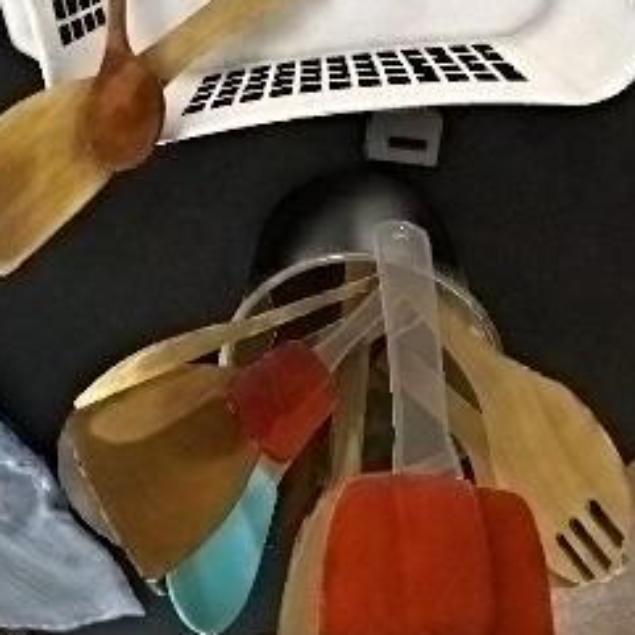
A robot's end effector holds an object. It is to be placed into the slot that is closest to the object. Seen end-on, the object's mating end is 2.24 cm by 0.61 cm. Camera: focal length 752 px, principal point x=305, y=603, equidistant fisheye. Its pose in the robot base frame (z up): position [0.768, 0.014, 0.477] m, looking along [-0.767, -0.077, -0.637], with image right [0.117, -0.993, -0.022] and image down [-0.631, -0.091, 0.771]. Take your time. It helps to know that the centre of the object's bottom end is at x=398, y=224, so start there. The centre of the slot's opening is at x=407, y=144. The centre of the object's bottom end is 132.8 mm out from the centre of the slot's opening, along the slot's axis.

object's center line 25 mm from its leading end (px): x=402, y=248
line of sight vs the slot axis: 16 degrees
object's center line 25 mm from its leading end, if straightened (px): x=403, y=245
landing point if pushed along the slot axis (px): x=379, y=145
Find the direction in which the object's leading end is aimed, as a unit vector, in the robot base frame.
[0.06, -0.01, -1.00]
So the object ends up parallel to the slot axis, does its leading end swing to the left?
yes
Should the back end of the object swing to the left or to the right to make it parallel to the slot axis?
right
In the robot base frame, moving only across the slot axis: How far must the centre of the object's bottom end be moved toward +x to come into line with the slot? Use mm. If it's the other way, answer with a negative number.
4
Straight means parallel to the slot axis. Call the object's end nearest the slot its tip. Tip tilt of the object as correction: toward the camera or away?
As correction, the tip should be tilted 3° away from the camera.
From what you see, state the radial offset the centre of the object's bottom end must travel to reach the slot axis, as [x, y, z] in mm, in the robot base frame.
[3.6, -16.0, 0.0]
